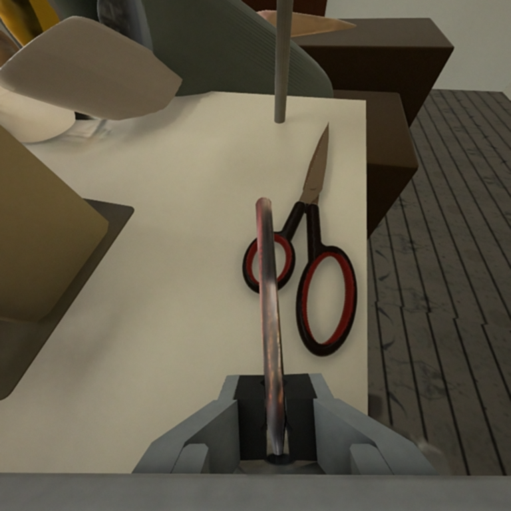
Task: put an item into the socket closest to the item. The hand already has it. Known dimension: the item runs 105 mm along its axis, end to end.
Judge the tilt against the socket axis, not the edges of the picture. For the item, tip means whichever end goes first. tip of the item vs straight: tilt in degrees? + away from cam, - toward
+8°
